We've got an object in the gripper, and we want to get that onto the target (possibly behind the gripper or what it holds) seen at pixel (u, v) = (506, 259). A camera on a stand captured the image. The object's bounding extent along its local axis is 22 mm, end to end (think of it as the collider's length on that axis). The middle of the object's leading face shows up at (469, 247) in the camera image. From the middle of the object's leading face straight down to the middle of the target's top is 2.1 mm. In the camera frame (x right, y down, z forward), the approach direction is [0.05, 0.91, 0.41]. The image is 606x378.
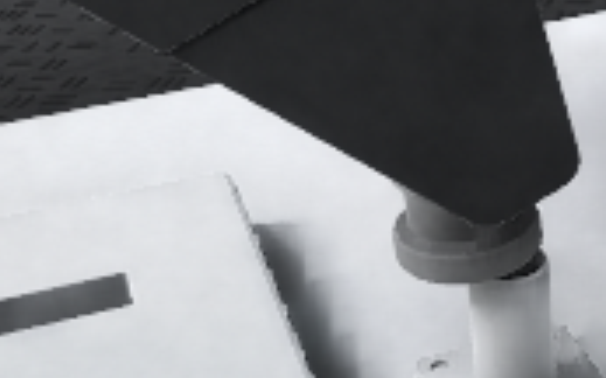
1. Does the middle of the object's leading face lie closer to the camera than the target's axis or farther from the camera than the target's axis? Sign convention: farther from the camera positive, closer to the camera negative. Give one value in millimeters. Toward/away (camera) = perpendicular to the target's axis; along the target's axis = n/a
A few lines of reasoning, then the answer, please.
Lower end at (469, 247), target at (506, 259)
Gap along the axis ≈ 2.1 mm
Pushed straight on, it lands at (471, 266)
Its miss has a component of 3.8 px closer to the camera
Scale that way ≈ 5.17 px/mm
Offset = 3.8 / 5.17 = 0.7 mm
So: -0.7
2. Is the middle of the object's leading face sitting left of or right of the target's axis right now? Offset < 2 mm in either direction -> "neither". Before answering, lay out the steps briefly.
Lower end at (469, 247), target at (506, 259)
Gap along the axis ≈ 2.1 mm
Pushed straight on, it lands at (471, 266)
Its miss has a component of 36.1 px left
Scale that way ≈ 10.09 px/mm
Offset = 36.1 / 10.09 = 3.6 mm
So: left
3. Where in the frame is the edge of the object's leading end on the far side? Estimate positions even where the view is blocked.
(467, 212)
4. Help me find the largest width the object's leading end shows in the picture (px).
148 px
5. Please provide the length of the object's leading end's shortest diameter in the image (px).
74 px
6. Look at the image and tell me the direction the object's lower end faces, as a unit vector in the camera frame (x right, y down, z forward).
[0.10, 0.91, 0.41]
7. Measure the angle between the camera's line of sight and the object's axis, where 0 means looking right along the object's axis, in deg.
60°
